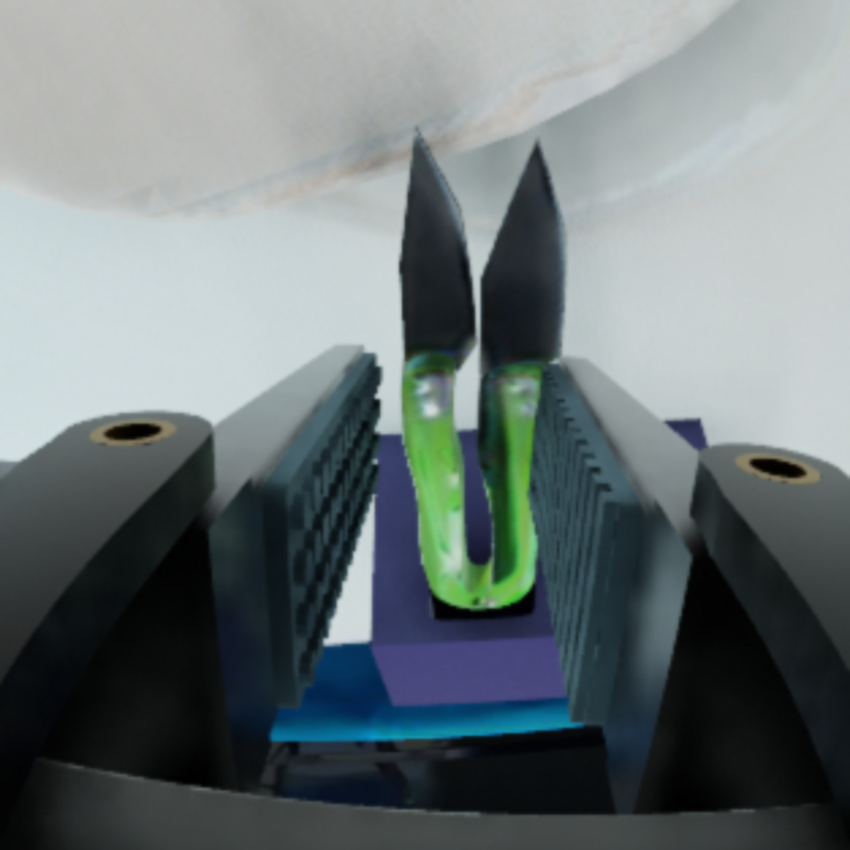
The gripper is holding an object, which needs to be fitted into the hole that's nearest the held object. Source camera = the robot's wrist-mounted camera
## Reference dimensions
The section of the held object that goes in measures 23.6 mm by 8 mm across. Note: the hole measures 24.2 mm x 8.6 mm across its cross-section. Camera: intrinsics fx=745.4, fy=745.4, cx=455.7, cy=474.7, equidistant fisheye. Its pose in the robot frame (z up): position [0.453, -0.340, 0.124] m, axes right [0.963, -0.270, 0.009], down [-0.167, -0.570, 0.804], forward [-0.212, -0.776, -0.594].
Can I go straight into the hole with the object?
Not yet. Swing the object's rear end 2.6 degrees towards the camera, pivoting on its leading end. Then slide it straight in.
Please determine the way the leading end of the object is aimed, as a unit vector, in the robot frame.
[-0.22, -0.97, 0.04]
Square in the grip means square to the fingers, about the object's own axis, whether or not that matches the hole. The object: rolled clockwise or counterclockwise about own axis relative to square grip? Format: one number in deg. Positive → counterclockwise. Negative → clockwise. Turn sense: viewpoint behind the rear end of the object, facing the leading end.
2.2
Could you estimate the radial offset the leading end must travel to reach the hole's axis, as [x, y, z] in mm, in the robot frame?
[0.0, 0.0, 0.0]
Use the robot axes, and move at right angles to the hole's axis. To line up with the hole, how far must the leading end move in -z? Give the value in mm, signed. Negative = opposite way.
0.0
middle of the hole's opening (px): [482, 602]
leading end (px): [482, 595]
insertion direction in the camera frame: [0.05, 0.59, 0.80]
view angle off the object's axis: 29.7 degrees
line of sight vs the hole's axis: 26.6 degrees
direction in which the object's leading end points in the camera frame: [0.05, 0.63, 0.78]
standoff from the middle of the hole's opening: 3.4 mm
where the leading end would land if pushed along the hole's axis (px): [482, 602]
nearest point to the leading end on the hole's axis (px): [482, 595]
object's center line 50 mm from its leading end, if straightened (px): [476, 455]
